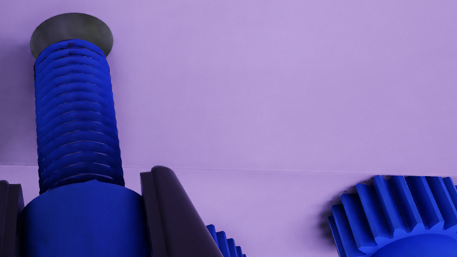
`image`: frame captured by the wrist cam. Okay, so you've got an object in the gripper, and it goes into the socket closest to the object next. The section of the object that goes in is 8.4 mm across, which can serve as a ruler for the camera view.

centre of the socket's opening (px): (71, 44)
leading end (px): (71, 66)
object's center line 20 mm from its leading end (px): (85, 219)
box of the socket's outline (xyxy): [30, 14, 112, 71]
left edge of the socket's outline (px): (30, 47)
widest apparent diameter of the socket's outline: 82 px
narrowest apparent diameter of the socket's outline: 57 px
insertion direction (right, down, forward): [-0.08, -0.70, 0.71]
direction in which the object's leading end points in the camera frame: [-0.08, -0.69, 0.72]
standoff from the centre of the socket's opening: 1.5 mm
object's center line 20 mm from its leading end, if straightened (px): (84, 220)
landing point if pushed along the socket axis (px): (70, 56)

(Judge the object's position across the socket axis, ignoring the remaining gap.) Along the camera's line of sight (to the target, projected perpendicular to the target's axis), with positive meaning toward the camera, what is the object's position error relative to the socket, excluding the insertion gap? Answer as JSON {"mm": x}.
{"mm": -1.9}
